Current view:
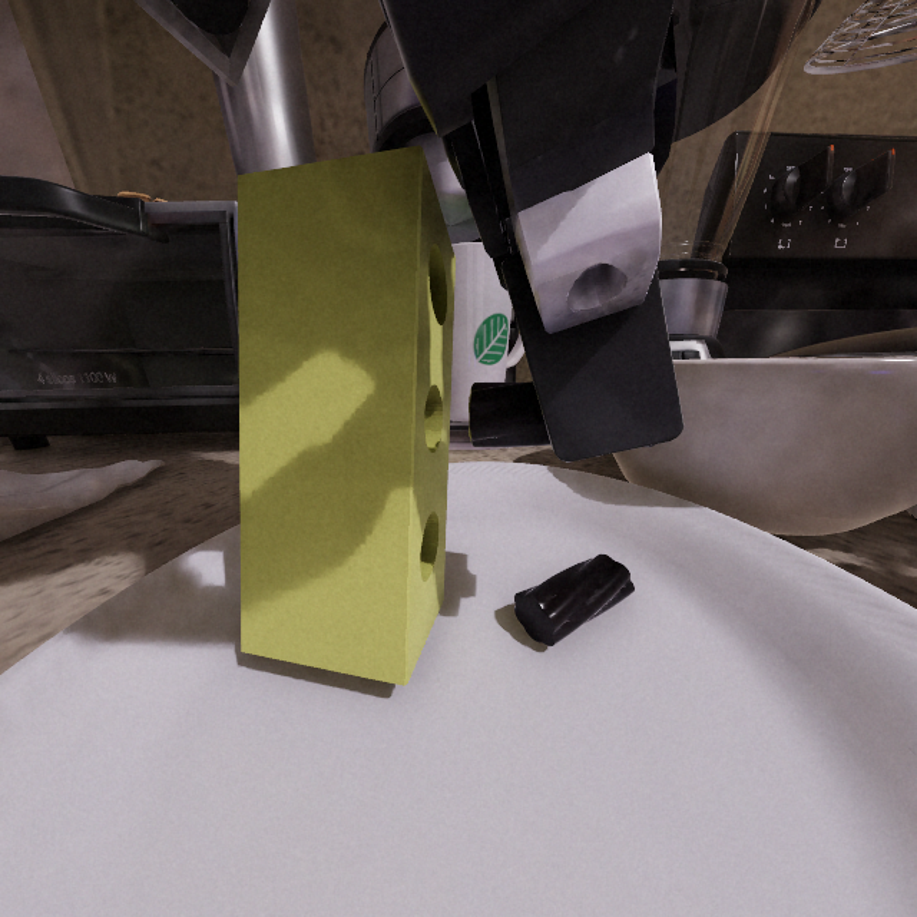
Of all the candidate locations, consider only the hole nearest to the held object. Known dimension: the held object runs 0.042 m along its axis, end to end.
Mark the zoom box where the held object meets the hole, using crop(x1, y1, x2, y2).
crop(400, 330, 600, 530)
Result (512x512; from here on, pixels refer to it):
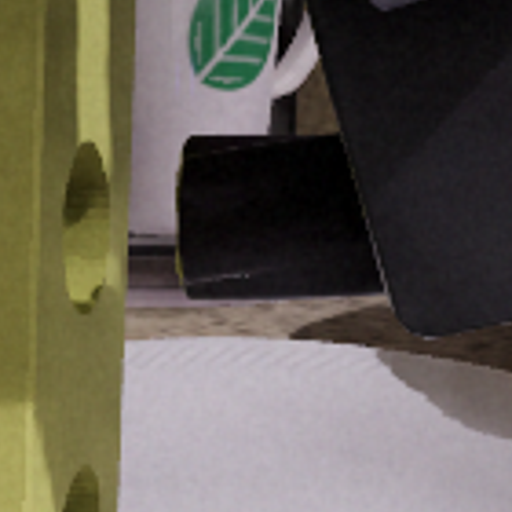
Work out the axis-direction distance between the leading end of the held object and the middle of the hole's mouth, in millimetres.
9.7
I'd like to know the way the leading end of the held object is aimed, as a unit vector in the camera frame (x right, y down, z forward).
[-0.97, -0.01, 0.24]
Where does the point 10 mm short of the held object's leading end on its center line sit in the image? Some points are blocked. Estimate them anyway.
[277, 216]
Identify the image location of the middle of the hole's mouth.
[89, 230]
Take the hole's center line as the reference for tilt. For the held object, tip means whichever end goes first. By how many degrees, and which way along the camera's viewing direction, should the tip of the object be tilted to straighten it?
2.9° toward the camera
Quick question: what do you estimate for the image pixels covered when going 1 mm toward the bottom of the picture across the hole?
9.5
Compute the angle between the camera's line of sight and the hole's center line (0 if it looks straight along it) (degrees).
74.3
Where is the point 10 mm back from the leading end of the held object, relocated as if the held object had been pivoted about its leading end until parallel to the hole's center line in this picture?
[277, 221]
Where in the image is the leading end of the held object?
[177, 219]
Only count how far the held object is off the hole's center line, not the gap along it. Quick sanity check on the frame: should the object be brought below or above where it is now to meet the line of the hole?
Below
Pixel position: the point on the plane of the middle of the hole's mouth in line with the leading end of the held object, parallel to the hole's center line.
[86, 217]
